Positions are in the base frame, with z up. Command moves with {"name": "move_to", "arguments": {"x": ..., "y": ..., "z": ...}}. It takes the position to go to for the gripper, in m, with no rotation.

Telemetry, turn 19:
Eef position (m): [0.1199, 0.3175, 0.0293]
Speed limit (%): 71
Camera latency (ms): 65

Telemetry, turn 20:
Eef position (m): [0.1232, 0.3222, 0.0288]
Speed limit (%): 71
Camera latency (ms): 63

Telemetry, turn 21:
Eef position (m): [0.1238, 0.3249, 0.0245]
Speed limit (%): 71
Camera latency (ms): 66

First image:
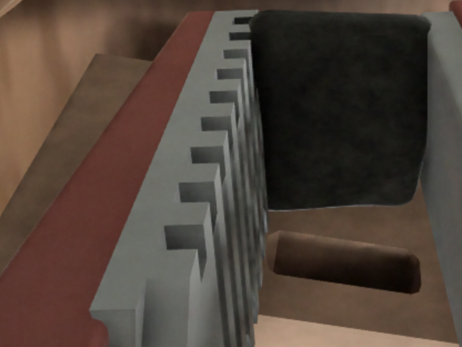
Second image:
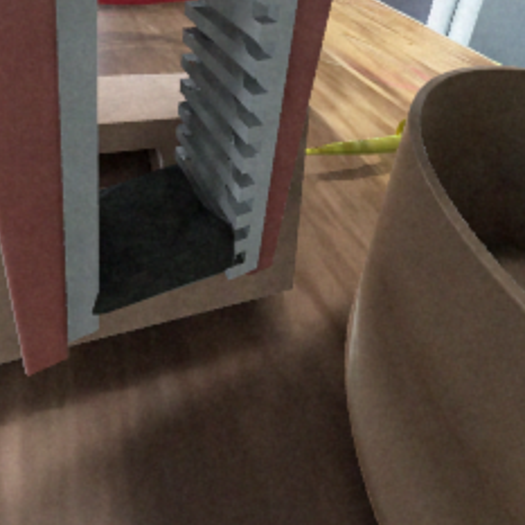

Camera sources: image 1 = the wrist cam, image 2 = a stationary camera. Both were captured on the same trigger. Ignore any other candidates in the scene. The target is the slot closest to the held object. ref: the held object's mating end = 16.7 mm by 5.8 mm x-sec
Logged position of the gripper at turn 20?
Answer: [0.1232, 0.3222, 0.0288]
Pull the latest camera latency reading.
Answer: 66 ms
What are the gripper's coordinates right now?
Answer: [0.1238, 0.3249, 0.0245]
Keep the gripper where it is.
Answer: {"name": "move_to", "arguments": {"x": 0.1238, "y": 0.3249, "z": 0.0245}}
